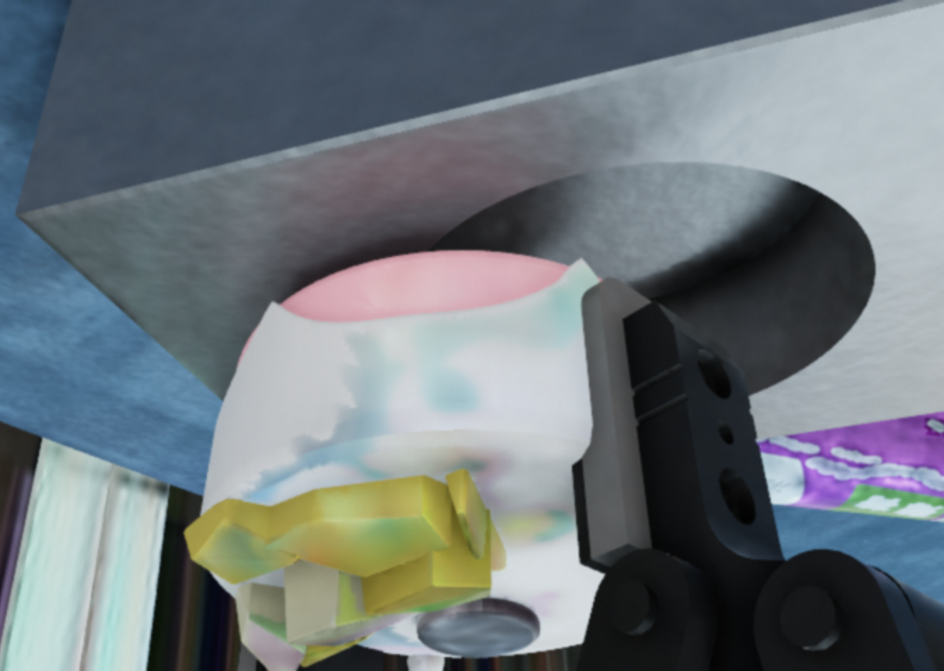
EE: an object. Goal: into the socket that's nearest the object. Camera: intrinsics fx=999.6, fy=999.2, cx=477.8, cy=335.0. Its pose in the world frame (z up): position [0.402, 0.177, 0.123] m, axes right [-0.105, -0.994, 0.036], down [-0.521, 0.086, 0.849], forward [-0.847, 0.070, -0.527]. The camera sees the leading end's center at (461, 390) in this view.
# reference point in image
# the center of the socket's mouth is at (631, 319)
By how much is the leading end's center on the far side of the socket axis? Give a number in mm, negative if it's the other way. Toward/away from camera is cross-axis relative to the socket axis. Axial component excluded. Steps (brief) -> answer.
Leading end at (461, 390), socket at (631, 319)
Gap along the axis ≈ 7.9 mm
Pushed straight in, it lands at (460, 346)
Its miss has a component of 12.9 px away from the camera
Scale that way ≈ 3.37 px/mm
Offset = 12.9 / 3.37 = 3.8 mm
=> 3.8
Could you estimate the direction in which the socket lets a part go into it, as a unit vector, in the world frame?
[0.00, 0.00, -1.00]
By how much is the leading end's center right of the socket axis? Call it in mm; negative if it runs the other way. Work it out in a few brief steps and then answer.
Leading end at (461, 390), socket at (631, 319)
Gap along the axis ≈ 7.9 mm
Pushed straight in, it lands at (460, 346)
Its miss has a component of 172.5 px left
Scale that way ≈ 6.44 px/mm
Offset = 172.5 / 6.44 = 26.8 mm
=> -26.8
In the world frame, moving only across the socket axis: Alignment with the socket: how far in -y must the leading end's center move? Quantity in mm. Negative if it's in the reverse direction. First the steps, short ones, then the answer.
Move right ≈ 26.8 mm, along [-0.01, -1.00, 0.00]
Move away from the camera ≈ -3.8 mm, along [-1.00, 0.01, 0.00]
y: 26.8 × -1.0 + -3.8 × 0.01 = -26.8 mm
=> 26.8
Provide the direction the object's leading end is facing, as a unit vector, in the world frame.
[-0.09, -0.01, -1.00]
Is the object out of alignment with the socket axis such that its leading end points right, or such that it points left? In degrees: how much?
Right, 1°
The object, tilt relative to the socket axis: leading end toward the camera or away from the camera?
Away
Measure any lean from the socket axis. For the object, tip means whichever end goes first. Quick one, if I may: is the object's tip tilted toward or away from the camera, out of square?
Away
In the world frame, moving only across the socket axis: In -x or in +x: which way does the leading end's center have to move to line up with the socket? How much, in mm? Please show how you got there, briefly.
Move right ≈ 26.8 mm, along [-0.01, -1.00, 0.00]
Move away from the camera ≈ -3.8 mm, along [-1.00, 0.01, 0.00]
x: 26.8 × -0.01 + -3.8 × -1.0 = 3.5 mm
=> +x, 3.5 mm
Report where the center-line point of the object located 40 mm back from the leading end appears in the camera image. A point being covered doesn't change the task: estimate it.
(462, 646)
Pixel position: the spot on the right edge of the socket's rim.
(869, 299)
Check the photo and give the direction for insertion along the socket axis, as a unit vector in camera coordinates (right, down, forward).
[-0.04, -0.85, 0.53]
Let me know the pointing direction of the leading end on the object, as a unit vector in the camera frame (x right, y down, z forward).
[-0.01, -0.80, 0.60]
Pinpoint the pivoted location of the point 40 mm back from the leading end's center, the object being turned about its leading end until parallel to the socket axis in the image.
(469, 654)
